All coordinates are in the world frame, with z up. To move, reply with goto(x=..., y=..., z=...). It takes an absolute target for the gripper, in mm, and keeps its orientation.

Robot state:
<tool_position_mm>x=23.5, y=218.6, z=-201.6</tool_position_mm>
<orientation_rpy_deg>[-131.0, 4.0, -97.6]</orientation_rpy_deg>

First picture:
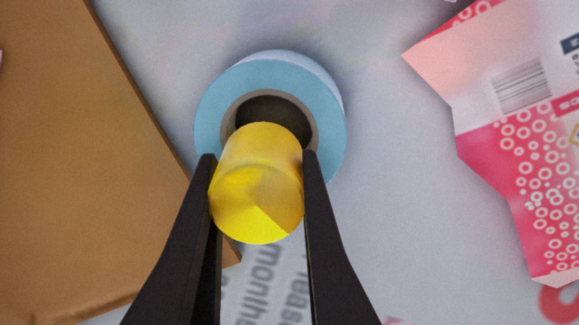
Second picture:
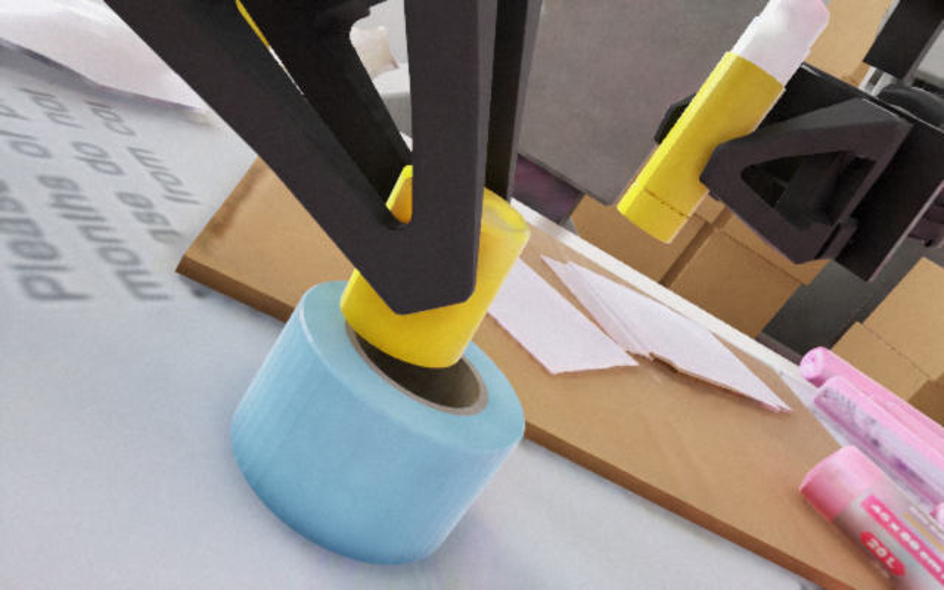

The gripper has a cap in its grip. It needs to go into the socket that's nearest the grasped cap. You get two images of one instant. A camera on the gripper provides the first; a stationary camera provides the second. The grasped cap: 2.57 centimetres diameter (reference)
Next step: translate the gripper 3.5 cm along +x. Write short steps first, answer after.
Now at x=23.5, y=218.6, z=-201.6
Move by x=35.0, y=0.0, z=0.0
x: 23.5 + 35.0 = 58.5
y: 218.6 + 0.0 = 218.6
z: -201.6 + 0.0 = -201.6
Answer: goto(x=58.5, y=218.6, z=-201.6)
